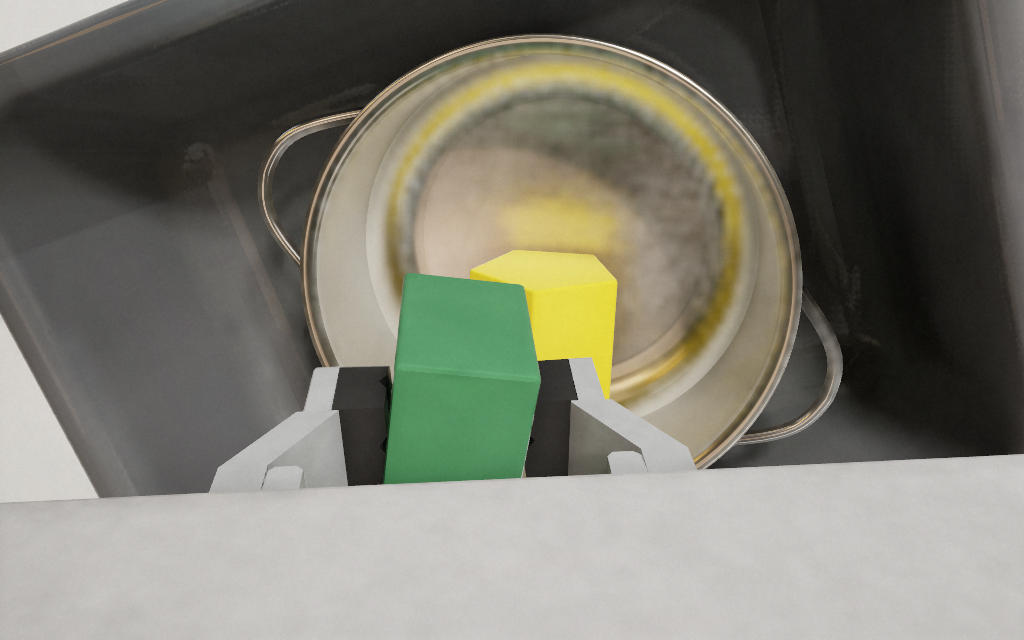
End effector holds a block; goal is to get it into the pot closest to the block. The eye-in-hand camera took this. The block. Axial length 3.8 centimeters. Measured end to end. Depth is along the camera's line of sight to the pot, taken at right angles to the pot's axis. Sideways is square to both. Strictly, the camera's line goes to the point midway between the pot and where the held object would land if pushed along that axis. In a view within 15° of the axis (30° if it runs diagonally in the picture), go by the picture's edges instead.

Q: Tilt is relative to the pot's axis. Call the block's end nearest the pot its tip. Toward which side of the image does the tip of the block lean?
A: Left

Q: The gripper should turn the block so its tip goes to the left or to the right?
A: So the tip goes to the right.

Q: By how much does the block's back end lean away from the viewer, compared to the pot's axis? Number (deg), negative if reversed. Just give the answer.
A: 3

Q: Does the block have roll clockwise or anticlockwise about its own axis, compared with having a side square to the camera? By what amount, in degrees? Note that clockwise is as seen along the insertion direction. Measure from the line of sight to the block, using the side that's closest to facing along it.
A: clockwise, 8°

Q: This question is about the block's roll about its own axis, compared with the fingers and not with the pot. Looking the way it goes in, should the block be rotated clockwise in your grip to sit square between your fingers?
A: No

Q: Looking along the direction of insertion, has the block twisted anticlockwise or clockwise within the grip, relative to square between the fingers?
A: clockwise

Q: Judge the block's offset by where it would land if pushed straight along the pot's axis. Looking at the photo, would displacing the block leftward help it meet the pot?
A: No

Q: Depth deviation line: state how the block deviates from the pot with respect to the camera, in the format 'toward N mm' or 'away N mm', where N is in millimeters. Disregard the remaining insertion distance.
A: away 12.2 mm

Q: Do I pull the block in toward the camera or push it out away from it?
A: Pull it in toward the camera, 12.2 mm.

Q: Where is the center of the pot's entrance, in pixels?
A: [540, 299]

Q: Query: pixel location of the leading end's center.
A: [455, 350]

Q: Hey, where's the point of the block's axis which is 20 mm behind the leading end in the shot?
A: [455, 401]

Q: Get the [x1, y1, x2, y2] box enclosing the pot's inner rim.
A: [312, 49, 787, 505]

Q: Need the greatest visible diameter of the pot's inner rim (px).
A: 479 px

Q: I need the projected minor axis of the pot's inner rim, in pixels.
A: 449 px

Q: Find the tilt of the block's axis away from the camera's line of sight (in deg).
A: 31°

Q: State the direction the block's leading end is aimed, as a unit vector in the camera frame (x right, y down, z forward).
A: [-0.07, -0.48, 0.87]

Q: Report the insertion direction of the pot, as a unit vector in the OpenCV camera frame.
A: [0.15, -0.34, 0.93]

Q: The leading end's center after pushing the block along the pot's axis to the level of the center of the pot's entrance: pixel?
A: [473, 319]

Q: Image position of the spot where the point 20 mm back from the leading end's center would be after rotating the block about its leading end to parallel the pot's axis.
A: [434, 388]
